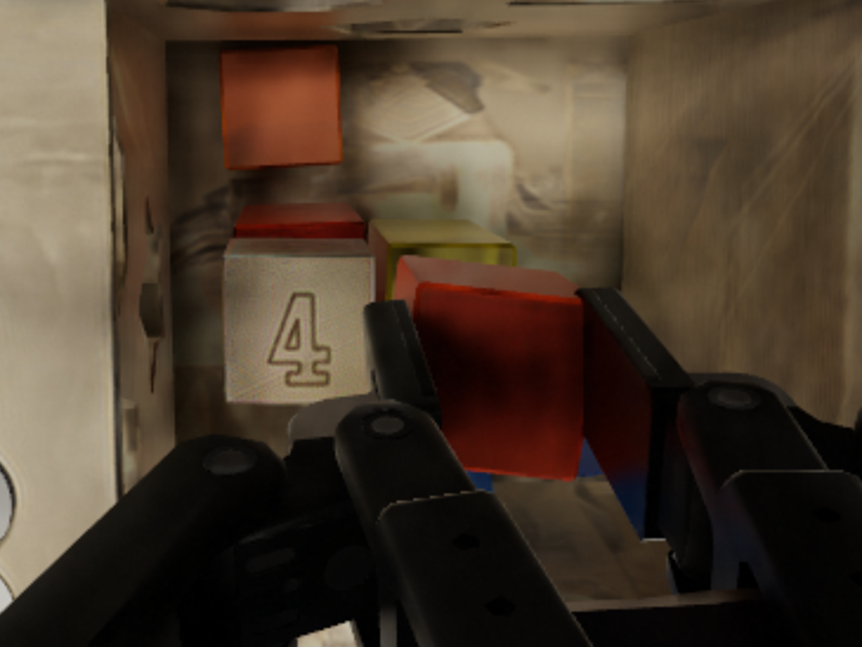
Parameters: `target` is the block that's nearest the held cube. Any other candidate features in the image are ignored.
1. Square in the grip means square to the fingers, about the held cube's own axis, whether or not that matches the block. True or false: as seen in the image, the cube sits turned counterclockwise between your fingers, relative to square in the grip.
False
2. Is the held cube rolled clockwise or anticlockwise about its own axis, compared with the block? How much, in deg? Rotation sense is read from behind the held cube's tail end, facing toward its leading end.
Clockwise, 6°
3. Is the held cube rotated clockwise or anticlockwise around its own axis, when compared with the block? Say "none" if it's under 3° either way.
Clockwise
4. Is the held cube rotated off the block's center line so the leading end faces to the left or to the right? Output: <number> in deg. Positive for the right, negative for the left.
0
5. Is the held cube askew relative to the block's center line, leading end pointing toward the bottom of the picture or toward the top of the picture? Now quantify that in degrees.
Up, 2°
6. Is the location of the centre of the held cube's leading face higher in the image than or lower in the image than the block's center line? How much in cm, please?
Higher, 0.16 cm
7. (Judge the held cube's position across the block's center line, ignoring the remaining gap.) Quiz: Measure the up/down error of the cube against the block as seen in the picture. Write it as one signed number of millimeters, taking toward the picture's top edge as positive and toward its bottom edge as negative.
+1.6 mm
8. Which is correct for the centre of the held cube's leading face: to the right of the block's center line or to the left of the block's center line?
Left
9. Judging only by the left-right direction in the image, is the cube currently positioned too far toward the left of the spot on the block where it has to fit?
Yes
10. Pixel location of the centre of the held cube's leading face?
[468, 341]
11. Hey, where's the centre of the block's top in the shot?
[451, 307]
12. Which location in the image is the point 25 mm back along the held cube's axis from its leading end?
[495, 381]
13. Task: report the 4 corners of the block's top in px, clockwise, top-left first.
[387, 242], [518, 243], [513, 372], [384, 370]
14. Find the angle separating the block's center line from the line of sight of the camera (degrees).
13°
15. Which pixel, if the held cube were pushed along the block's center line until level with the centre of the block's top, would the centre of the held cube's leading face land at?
[434, 300]
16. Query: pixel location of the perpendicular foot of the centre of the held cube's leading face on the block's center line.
[488, 350]
